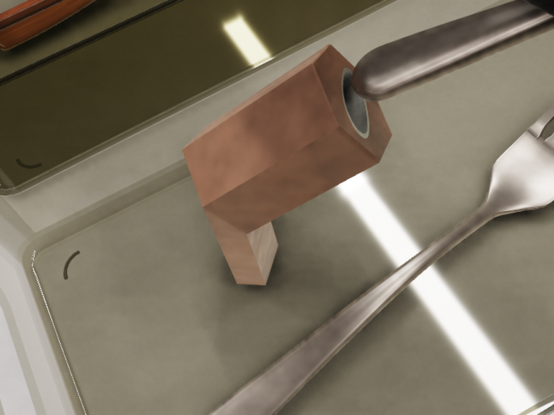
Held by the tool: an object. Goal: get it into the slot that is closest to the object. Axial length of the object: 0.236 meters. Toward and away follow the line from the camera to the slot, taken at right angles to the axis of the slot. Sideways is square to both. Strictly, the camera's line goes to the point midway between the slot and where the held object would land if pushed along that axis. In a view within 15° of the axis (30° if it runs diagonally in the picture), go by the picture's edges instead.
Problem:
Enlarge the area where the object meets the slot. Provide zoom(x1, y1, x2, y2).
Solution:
zoom(270, 0, 530, 260)
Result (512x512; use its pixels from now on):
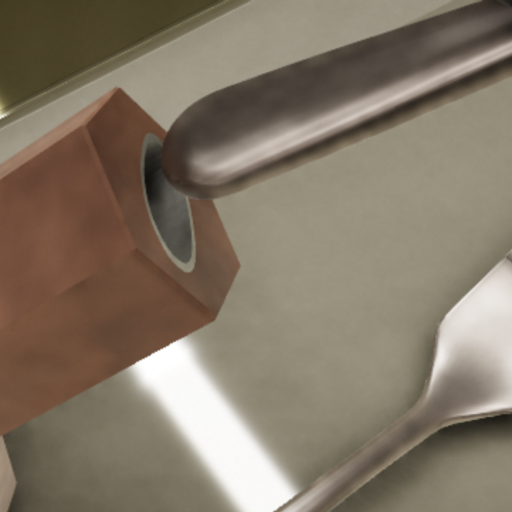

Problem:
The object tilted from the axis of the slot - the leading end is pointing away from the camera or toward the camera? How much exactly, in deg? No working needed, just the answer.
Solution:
toward, 5°

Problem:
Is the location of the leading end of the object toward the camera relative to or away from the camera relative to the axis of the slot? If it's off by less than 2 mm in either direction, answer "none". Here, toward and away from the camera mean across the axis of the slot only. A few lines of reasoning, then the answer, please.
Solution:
Leading end at [162, 166], slot at [167, 199]
Gap along the axis ≈ 2.7 mm
Pushed straight in, it lands at [146, 176]
Its miss has a component of 6.7 px toward the camera
Scale that way ≈ 2.73 px/mm
Offset = 6.7 / 2.73 = 2.5 mm
So: toward

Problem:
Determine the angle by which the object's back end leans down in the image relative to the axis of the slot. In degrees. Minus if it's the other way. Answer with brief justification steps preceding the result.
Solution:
Leading end at [162, 166]
30 mm back along its center line: [378, 79]
If it were straight, that would be at [358, 44]
The difference has a component of 40.9 px down in the image
At about 8.08 px/mm, that's 40.9 / 8.08 = 5.1 mm
Its back end leans asin(5.1 / 30) = 10° that way, so its leading end points up in the image
So: 10
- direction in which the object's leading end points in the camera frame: [-0.86, 0.29, 0.42]
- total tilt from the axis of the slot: 11°
